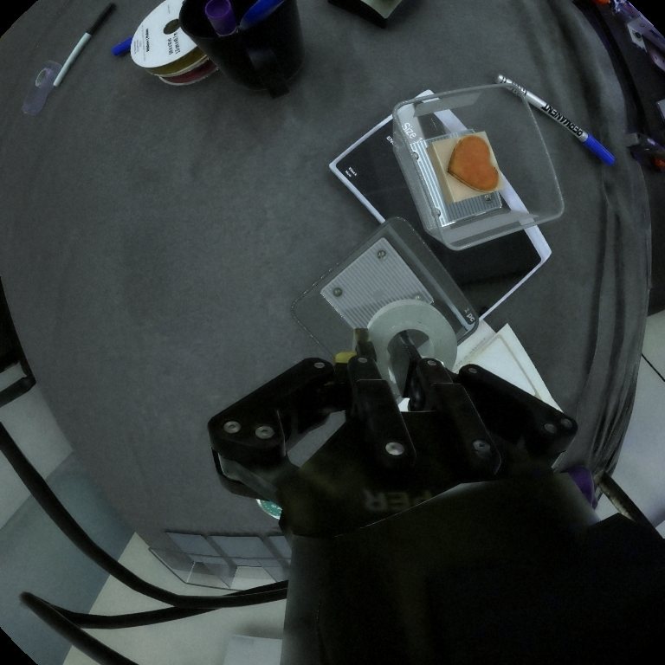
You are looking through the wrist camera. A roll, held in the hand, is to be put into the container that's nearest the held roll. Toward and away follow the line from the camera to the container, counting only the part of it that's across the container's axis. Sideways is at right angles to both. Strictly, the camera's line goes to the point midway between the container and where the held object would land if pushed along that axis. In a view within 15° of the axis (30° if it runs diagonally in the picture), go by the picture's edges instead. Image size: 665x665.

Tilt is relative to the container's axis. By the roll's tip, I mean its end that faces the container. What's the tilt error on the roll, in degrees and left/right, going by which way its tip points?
4.1° right

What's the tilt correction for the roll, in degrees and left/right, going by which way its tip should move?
4.1° left

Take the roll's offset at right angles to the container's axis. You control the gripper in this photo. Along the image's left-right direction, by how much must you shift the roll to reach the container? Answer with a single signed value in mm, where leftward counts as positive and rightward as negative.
+3.0 mm

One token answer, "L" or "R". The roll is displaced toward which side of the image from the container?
R

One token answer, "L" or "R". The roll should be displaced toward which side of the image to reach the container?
L

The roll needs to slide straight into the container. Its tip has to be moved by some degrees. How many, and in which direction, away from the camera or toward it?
5.0 degrees, toward the camera.

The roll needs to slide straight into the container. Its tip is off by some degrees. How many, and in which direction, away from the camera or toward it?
5.0 degrees, away from the camera.

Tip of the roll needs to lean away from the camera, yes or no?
No

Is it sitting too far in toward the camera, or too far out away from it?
Too far out away from it

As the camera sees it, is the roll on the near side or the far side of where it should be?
the far side
